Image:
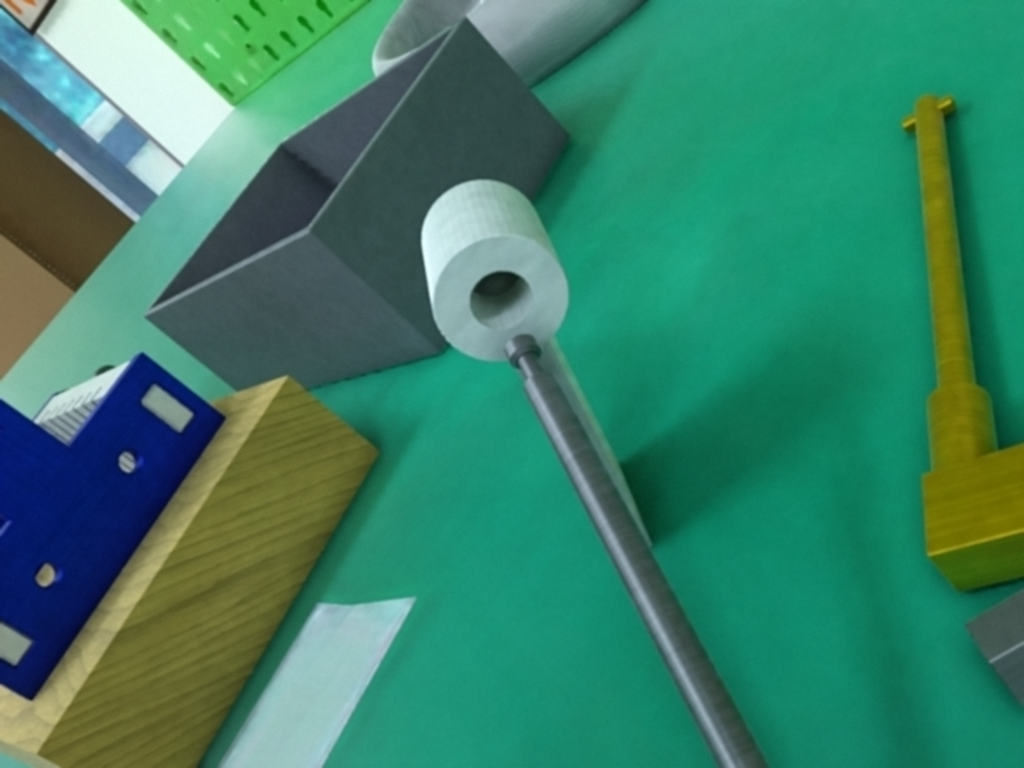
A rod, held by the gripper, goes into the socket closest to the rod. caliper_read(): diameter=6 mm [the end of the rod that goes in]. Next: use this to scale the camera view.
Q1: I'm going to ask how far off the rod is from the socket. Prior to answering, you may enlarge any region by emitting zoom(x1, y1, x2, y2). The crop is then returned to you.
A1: zoom(380, 200, 670, 490)
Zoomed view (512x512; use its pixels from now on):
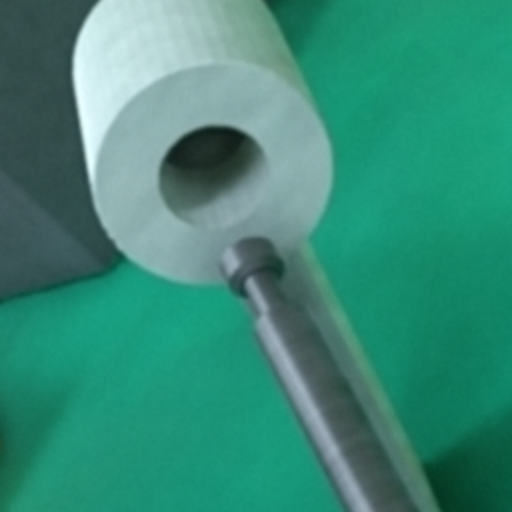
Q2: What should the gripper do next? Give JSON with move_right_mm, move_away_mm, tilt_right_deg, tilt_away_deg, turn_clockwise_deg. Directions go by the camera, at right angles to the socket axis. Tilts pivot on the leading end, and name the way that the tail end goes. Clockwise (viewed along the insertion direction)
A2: {"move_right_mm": -0.6, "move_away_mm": -7.4, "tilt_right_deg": -8, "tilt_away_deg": -22, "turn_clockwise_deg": 0}
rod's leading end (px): (244, 253)
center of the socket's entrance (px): (214, 177)
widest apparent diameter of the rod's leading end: 60 px
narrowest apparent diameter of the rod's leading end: 39 px
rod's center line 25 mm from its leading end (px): (342, 436)
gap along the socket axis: 3.3 mm
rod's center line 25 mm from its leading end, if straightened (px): (283, 375)
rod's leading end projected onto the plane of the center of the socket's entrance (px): (240, 239)
